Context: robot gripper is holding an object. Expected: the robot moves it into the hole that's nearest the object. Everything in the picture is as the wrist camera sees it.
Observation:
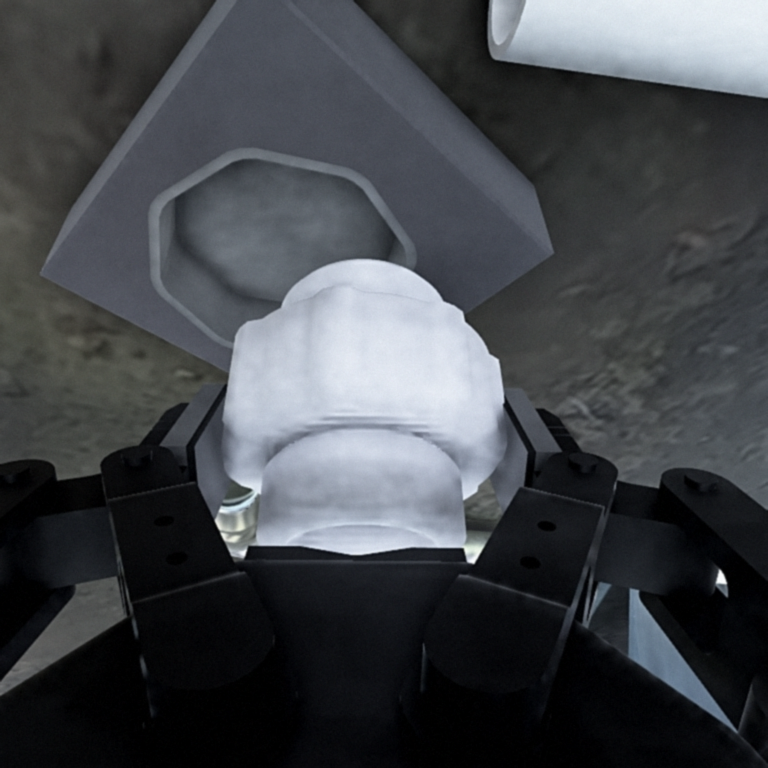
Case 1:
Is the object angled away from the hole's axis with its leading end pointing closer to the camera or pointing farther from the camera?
Closer

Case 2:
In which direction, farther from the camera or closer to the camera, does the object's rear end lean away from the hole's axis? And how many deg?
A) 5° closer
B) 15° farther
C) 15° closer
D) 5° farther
D

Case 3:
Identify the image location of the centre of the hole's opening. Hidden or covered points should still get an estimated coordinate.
(282, 270)

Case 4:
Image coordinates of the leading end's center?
(363, 313)

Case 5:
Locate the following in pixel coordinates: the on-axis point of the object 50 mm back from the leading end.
(362, 487)

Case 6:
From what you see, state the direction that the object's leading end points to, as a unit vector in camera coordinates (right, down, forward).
[-0.01, -0.82, 0.57]

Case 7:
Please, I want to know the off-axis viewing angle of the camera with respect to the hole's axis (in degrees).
41°

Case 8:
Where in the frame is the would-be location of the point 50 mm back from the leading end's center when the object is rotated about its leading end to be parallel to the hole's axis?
(364, 478)

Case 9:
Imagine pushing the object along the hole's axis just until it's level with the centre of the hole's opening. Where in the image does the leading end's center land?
(363, 270)
